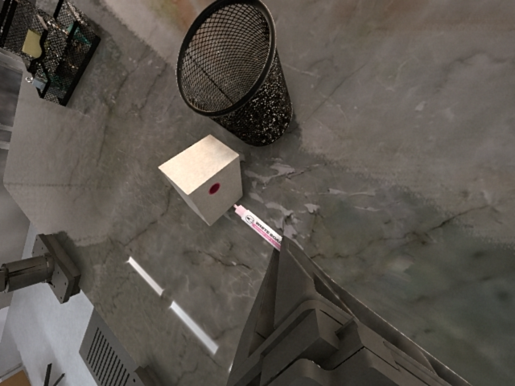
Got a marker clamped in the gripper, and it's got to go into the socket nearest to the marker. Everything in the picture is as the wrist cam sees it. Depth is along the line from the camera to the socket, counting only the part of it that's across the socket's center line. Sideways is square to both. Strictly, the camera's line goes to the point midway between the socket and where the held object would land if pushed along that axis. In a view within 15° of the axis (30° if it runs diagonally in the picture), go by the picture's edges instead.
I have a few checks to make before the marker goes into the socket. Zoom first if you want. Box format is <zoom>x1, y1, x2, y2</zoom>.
<zoom>170, 150, 270, 250</zoom>
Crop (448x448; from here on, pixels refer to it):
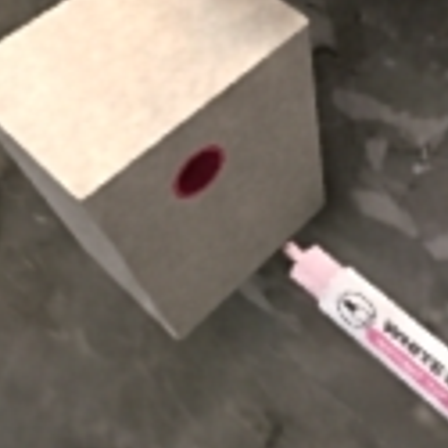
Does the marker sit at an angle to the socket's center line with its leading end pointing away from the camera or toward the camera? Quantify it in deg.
1 degree toward
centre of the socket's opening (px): (199, 172)
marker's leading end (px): (284, 243)
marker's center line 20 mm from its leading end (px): (355, 304)
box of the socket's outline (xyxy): [178, 149, 220, 194]
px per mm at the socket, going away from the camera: 2.4
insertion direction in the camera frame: [-0.76, -0.58, 0.31]
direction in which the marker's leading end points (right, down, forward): [-0.76, -0.58, 0.29]
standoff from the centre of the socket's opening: 2.52 cm
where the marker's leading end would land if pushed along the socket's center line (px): (203, 174)
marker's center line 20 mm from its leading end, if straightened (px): (354, 304)
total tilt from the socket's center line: 1 degree
